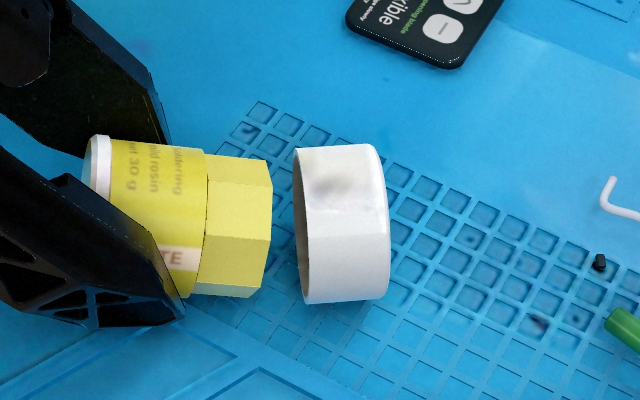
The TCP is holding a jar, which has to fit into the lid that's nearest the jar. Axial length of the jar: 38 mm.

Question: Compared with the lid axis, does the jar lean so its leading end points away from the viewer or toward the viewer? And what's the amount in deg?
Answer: 9 degrees away
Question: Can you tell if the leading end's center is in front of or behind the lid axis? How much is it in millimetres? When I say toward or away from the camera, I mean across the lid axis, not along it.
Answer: Unclear from this view: somewhere between 10.0 mm in front and 2.0 mm behind. A closer look or another angle would help.
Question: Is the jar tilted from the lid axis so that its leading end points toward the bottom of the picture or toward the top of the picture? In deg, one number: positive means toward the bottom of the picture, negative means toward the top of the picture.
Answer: 9
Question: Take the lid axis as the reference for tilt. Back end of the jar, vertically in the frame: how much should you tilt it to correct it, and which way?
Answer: 9°, down
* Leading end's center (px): (257, 229)
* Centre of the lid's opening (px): (300, 226)
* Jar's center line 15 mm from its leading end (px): (189, 223)
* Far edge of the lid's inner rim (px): (294, 226)
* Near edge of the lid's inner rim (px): (306, 225)
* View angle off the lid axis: 85 degrees
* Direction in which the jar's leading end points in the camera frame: [0.96, 0.10, 0.24]
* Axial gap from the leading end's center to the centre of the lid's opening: 9.6 mm
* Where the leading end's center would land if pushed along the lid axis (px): (300, 226)
